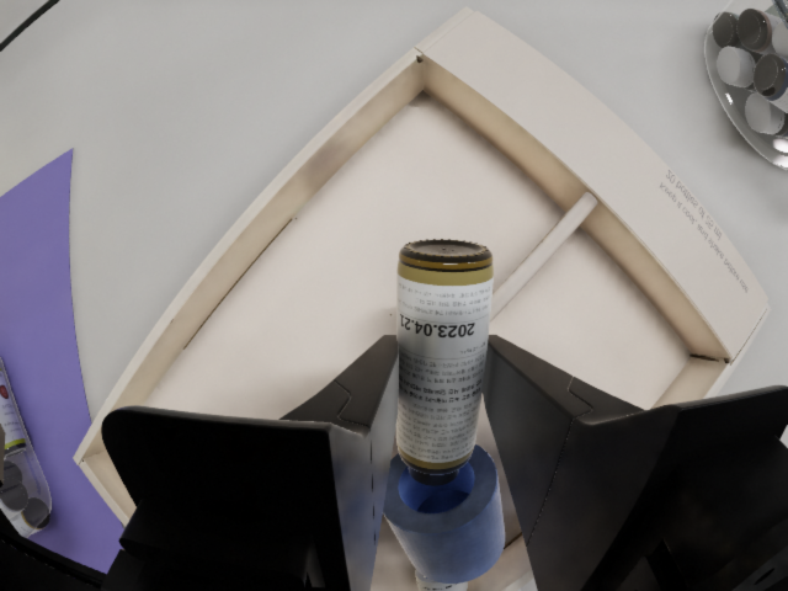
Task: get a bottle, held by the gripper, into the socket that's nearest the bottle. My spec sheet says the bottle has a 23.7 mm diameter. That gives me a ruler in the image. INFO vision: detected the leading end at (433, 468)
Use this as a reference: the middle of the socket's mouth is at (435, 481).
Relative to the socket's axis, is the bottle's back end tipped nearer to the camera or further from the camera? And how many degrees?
6 degrees further
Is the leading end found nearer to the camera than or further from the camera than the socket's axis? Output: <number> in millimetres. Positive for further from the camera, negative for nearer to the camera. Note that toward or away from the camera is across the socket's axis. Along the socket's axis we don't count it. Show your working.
Leading end at (433, 468), socket at (435, 481)
Gap along the axis ≈ 3.6 mm
Pushed straight in, it lands at (435, 474)
Its miss has a component of 6.3 px further from the camera
Scale that way ≈ 2.42 px/mm
Offset = 6.3 / 2.42 = 2.6 mm
Answer: 2.6
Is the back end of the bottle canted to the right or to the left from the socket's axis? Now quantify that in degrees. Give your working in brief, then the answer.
Leading end at (433, 468)
50 mm back along its center line: (442, 323)
If it were straight, that would be at (393, 343)
The difference has a component of 54.6 px to the right
At about 4.03 px/mm, that's 54.6 / 4.03 = 13.5 mm
Its back end leans asin(13.5 / 50) = 16° that way, so its leading end points to the left
Answer: 16 degrees right
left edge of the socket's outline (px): (398, 492)
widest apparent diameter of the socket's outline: 78 px
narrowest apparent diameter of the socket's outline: 60 px
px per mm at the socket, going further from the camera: 2.4
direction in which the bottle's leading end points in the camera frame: [0.00, 0.95, 0.32]
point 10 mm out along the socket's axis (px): (429, 462)
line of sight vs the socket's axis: 36 degrees
